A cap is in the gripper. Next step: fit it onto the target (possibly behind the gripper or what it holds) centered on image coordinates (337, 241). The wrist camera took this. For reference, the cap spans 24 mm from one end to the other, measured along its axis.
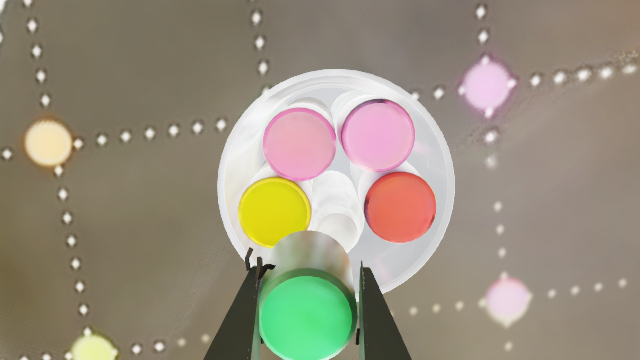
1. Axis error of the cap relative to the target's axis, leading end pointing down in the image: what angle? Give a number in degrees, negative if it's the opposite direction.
-3

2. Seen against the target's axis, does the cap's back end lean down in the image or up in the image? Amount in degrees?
3° down

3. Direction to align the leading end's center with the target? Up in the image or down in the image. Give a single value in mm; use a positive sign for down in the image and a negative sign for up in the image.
+2

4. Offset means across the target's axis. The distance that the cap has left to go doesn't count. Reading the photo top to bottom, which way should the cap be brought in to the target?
Toward the bottom

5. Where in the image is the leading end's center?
(308, 272)

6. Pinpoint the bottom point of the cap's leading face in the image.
(308, 312)

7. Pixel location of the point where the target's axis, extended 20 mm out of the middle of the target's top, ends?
(340, 263)

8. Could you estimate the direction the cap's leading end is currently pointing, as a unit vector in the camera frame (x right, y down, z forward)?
[-0.01, -0.20, 0.98]

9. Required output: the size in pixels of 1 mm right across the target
4.3

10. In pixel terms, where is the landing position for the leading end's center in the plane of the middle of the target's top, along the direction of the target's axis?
(309, 232)
